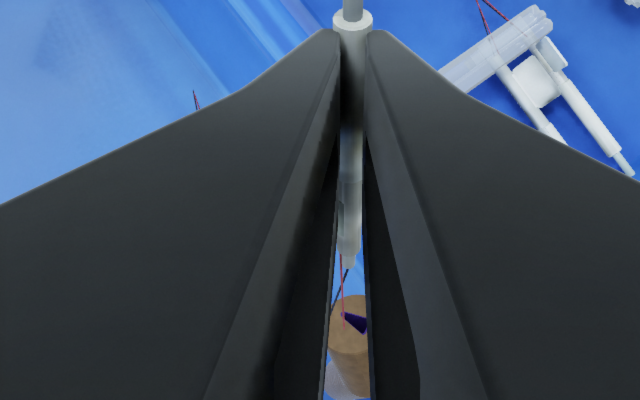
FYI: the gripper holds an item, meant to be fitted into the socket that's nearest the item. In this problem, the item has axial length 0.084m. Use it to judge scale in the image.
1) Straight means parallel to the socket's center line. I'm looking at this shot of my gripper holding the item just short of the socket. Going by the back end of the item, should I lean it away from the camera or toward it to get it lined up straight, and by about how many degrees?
Away from the camera, 7°
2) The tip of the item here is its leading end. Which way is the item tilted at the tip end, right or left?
Left
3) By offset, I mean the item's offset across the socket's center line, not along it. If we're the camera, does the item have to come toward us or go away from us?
away from us
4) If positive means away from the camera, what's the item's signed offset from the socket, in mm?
-6 mm
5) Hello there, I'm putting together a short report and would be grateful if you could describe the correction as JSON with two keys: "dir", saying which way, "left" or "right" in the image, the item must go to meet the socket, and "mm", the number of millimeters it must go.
{"dir": "right", "mm": 4}
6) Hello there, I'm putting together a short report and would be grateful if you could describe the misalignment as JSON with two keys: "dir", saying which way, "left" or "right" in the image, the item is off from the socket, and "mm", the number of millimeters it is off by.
{"dir": "left", "mm": 4}
